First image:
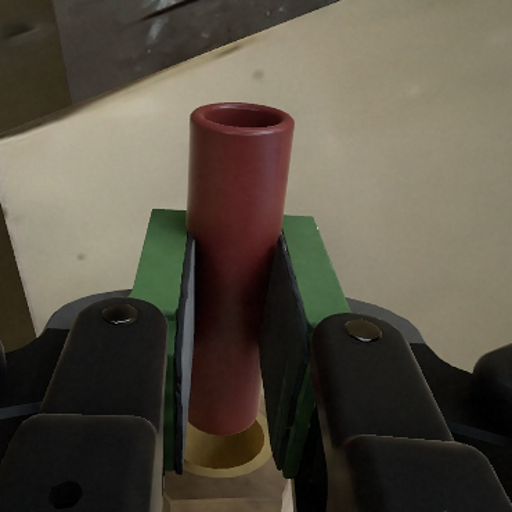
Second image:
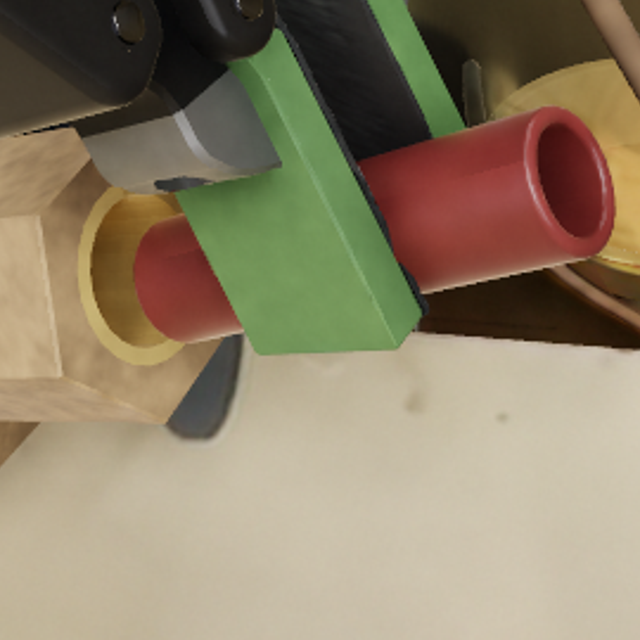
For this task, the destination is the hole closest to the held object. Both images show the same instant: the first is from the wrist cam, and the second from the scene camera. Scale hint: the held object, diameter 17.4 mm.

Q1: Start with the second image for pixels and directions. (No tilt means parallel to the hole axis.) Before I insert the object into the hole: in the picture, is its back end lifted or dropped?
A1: Lifted

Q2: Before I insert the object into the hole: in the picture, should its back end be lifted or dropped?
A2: Dropped

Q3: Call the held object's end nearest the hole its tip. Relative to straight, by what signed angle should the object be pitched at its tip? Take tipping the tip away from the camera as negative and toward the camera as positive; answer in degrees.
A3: +4°

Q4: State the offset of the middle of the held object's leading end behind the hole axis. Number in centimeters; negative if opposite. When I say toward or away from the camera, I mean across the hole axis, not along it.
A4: +0.05

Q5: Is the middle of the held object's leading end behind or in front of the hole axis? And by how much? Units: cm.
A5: behind, 0.05 cm

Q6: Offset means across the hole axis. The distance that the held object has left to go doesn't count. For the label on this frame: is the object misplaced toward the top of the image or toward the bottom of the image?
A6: Bottom
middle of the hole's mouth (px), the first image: (215, 433)
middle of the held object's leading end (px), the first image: (219, 406)
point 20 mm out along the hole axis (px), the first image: (221, 355)
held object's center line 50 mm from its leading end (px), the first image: (235, 202)
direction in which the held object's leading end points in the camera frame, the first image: [-0.05, 0.88, 0.47]
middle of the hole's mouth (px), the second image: (144, 269)
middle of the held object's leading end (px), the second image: (177, 280)
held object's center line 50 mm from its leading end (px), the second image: (461, 208)
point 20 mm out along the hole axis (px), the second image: (251, 262)
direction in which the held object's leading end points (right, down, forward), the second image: [-0.69, 0.31, 0.65]
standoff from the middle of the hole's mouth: 0.57 cm
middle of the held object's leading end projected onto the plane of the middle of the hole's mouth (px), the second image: (148, 282)
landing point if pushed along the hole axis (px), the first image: (217, 427)

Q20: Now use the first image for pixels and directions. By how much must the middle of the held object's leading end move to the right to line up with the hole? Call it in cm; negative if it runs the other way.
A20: -0.04
